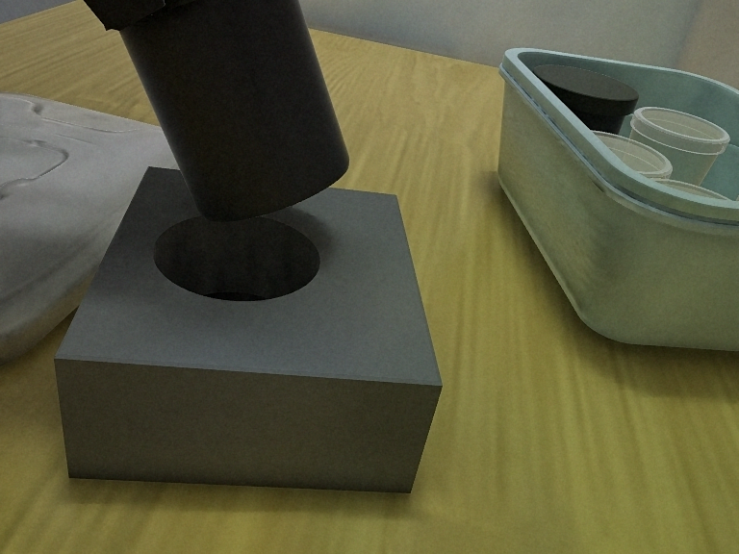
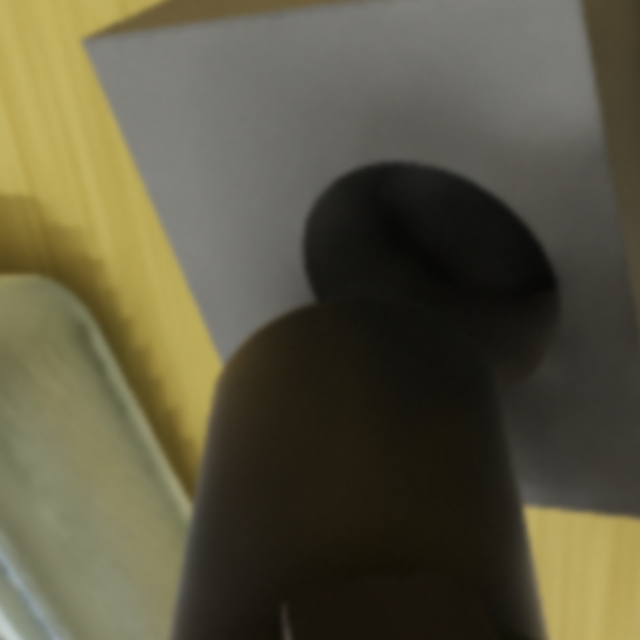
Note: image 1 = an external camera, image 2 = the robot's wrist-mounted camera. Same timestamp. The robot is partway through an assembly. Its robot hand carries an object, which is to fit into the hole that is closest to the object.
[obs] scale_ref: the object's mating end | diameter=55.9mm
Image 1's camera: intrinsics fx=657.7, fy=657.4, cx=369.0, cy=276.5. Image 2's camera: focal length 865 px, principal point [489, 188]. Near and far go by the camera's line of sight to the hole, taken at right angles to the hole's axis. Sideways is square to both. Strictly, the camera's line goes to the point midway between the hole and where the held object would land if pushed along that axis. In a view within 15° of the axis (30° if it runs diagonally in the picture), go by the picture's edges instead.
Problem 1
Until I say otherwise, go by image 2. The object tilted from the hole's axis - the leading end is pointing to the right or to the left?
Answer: Left
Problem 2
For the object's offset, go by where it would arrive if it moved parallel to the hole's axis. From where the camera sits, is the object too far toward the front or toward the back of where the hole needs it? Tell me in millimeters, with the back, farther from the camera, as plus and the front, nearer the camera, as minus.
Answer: +18.0 mm
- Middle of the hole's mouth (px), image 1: [238, 253]
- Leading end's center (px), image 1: [276, 188]
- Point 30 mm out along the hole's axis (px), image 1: [243, 174]
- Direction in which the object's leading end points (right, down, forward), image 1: [0.29, 0.86, 0.43]
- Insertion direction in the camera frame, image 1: [-0.16, 0.83, 0.54]
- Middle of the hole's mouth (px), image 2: [426, 285]
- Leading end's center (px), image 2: [359, 400]
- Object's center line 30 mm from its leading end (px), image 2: [360, 530]
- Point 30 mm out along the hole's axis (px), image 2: [361, 381]
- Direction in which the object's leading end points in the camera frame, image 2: [-0.13, -0.53, 0.84]
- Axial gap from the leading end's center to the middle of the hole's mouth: 19.1 mm
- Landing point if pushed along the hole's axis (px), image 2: [398, 341]
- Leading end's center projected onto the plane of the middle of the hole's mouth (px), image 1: [272, 235]
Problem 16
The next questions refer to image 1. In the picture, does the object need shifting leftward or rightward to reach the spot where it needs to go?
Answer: It needs shifting leftward.
